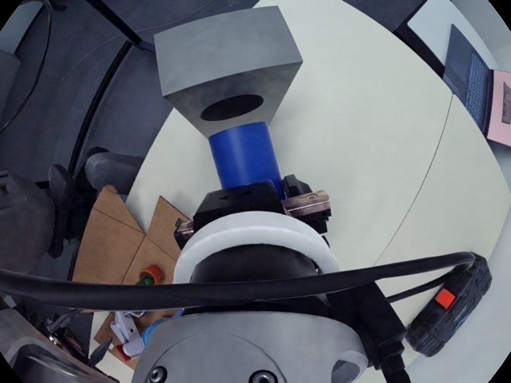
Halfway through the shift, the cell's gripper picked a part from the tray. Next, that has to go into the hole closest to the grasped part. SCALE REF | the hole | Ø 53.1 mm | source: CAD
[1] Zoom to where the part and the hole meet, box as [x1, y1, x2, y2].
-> [180, 60, 310, 190]
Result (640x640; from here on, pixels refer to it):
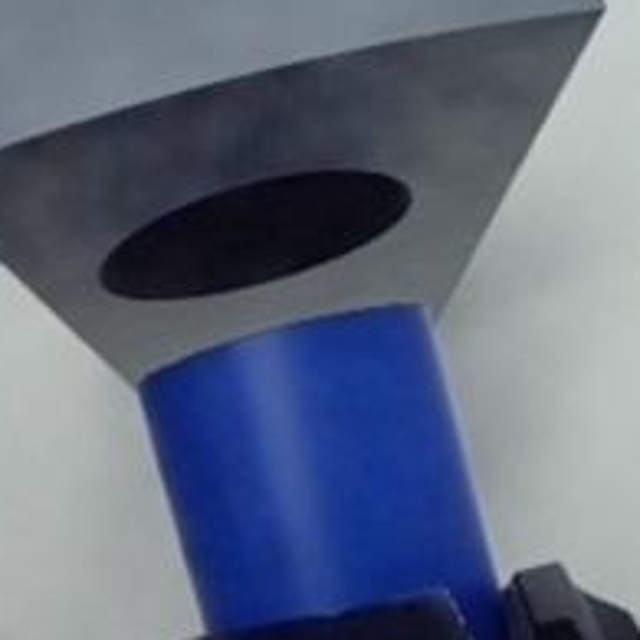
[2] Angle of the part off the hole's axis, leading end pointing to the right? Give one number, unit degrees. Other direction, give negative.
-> 0.6
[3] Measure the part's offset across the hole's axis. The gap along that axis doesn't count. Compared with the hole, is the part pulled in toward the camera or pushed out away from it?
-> Pushed out
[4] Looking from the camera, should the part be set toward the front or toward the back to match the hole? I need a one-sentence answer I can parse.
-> It should be set toward the front.
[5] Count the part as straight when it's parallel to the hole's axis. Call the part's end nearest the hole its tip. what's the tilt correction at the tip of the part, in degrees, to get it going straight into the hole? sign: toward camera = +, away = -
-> -5.3°
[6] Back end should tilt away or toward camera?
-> toward
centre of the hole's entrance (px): (256, 241)
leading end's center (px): (281, 347)
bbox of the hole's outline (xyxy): [98, 170, 412, 300]
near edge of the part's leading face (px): (275, 327)
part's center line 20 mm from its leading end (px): (312, 461)
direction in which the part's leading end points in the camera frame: [-0.25, -0.95, -0.18]
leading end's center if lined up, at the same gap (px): (284, 340)
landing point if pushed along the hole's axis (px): (254, 250)
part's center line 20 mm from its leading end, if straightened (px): (313, 460)
